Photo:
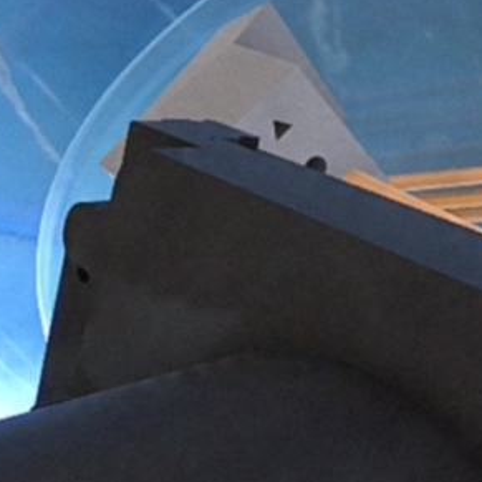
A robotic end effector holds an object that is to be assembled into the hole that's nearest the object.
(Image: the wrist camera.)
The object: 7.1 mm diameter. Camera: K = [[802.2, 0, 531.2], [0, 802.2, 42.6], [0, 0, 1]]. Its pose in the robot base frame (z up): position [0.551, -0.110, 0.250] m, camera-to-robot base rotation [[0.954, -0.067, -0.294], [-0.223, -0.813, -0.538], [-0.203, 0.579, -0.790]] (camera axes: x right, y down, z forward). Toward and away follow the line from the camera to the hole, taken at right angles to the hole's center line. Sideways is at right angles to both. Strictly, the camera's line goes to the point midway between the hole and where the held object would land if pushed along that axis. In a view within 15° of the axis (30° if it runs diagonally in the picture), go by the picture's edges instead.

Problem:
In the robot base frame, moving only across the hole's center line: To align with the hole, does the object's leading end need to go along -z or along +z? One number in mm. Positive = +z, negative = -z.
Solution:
+2
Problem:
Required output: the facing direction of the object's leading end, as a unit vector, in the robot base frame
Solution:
[-0.87, -0.10, -0.49]
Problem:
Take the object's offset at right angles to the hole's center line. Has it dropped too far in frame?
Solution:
No
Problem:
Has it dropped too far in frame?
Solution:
No
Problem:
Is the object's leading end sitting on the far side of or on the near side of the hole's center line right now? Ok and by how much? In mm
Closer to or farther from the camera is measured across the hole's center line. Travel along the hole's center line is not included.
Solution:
3 mm to the far side
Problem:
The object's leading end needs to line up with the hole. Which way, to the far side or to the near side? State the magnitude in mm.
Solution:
3 mm to the near side
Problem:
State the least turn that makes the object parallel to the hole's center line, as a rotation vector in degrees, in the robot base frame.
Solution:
[0, 0, 0]
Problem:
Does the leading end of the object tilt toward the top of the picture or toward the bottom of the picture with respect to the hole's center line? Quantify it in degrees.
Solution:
0°
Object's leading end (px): [351, 180]
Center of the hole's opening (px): [315, 168]
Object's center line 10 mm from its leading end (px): [370, 189]
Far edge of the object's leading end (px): [359, 184]
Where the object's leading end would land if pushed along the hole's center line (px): [325, 167]
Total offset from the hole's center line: 4 mm
